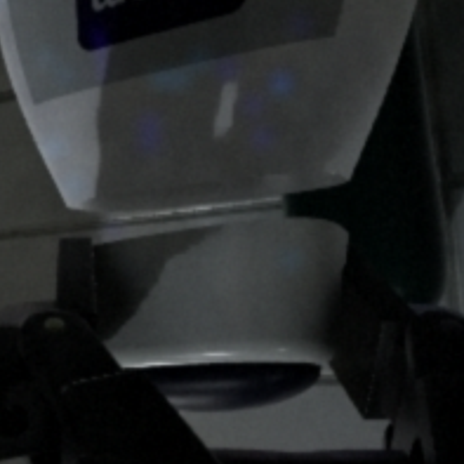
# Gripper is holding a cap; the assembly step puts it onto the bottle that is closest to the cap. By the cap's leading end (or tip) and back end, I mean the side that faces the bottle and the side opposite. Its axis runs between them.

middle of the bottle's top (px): (199, 194)
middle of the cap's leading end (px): (200, 247)
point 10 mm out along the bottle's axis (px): (202, 241)
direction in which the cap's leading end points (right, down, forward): [0.01, -0.97, 0.26]
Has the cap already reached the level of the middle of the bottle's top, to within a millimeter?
no
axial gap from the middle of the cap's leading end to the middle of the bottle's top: 11.2 mm
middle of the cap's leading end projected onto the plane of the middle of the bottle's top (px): (197, 196)
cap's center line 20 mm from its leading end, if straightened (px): (207, 340)
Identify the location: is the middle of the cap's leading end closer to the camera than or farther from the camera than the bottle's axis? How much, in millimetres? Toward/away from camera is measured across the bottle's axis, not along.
Hard to tell from this view: somewhere between 9.0 mm closer and 8.0 mm farther. I'd look again from closer, or from another side.
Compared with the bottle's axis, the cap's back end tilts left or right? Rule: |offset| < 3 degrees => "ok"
ok
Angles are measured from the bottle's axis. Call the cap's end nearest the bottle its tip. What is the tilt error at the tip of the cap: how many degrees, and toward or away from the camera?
10° away from the camera
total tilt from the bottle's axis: 10 degrees
